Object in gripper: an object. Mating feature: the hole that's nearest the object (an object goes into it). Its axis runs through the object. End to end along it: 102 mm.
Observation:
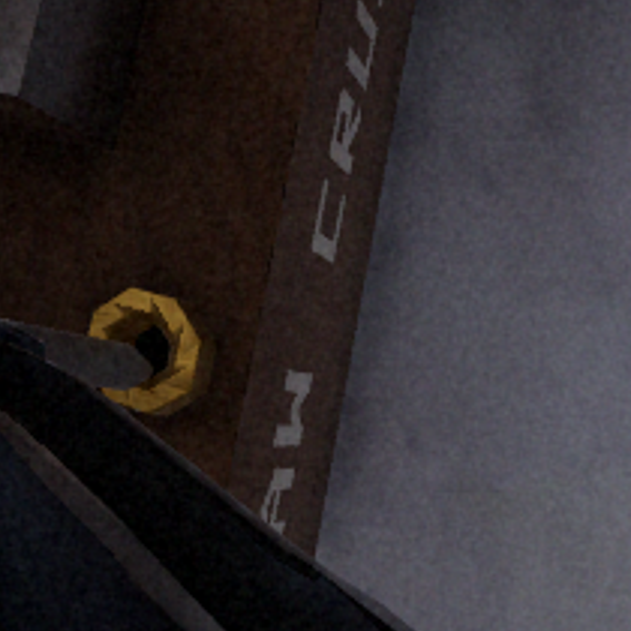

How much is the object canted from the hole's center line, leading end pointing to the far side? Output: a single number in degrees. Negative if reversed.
-9
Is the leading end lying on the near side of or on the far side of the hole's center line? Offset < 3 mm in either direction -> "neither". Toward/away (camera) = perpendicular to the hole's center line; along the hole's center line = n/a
neither
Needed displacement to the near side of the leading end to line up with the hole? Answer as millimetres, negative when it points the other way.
-1.8
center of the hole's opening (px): (140, 349)
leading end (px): (146, 370)
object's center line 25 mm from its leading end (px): (53, 354)
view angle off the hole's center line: 18 degrees
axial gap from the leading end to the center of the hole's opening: 2.6 mm
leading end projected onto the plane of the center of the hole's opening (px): (151, 371)
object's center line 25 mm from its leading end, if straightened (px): (82, 362)
